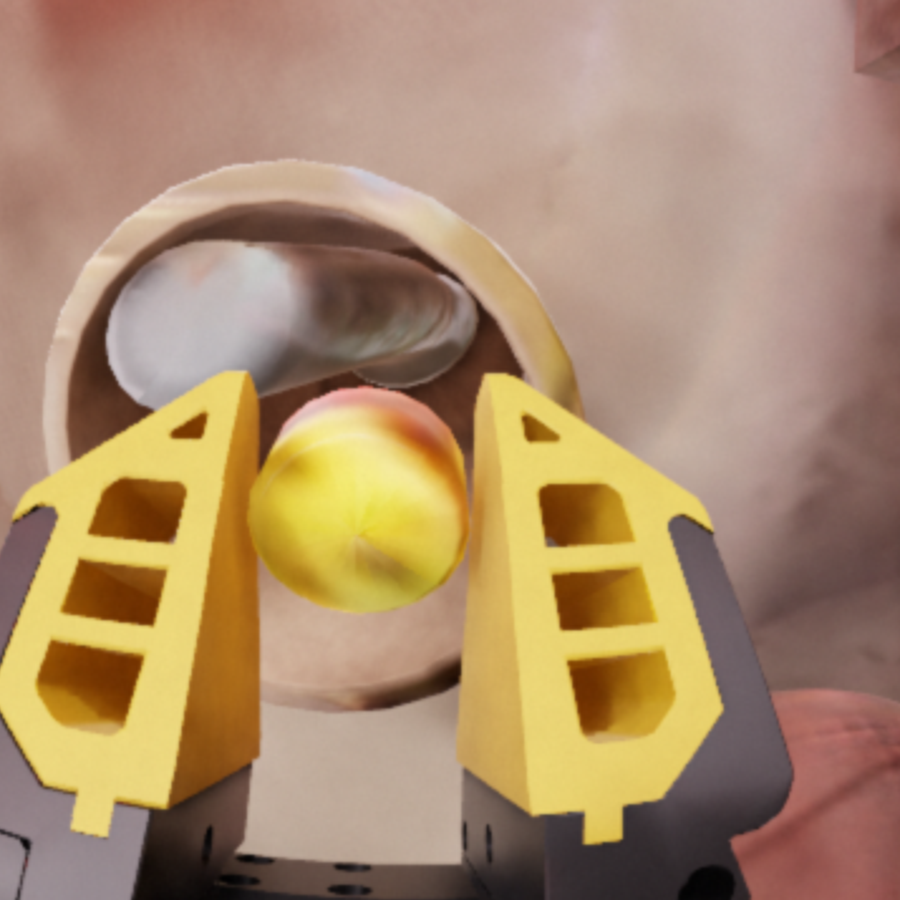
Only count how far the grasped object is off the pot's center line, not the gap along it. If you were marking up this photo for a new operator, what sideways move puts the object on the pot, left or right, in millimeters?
Left, 27 mm
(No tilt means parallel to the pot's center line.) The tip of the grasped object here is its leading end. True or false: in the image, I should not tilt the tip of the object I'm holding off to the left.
True
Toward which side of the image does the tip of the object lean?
Left
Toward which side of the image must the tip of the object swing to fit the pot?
Right
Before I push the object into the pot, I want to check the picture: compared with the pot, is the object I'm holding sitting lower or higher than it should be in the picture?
higher
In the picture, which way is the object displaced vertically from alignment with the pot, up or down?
Up
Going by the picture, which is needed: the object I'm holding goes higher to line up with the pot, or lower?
lower
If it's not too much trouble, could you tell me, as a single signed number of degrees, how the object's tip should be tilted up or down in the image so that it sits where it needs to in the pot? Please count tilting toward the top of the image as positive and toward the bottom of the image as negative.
-8°
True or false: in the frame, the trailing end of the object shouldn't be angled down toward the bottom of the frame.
True
